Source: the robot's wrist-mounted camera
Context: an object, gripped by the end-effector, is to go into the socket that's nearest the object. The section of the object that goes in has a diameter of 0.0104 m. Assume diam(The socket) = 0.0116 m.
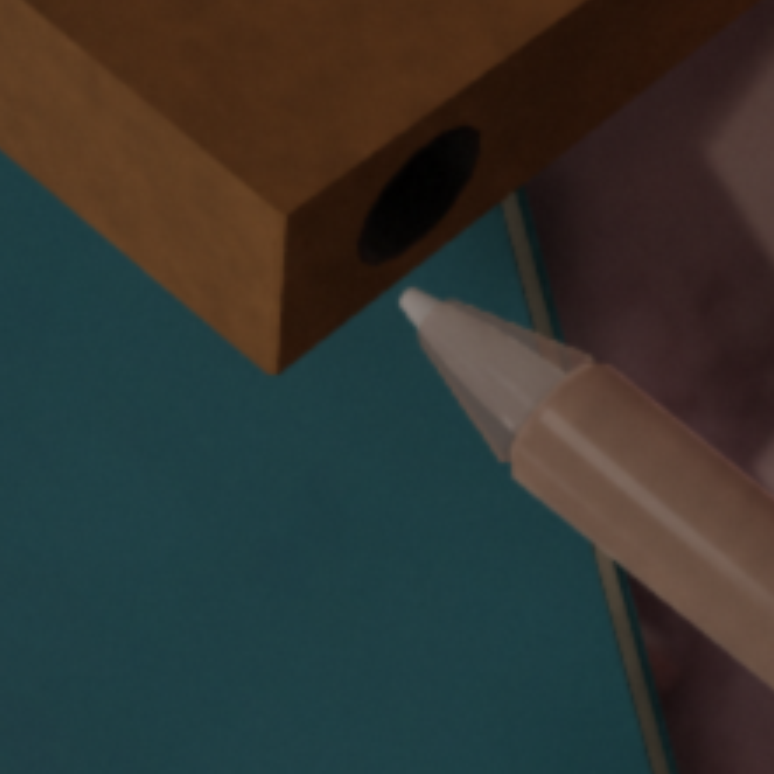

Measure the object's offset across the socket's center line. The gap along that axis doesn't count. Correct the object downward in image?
No
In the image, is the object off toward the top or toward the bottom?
Bottom
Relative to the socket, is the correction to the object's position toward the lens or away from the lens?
Away from the lens
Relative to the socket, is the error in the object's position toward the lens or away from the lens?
Toward the lens
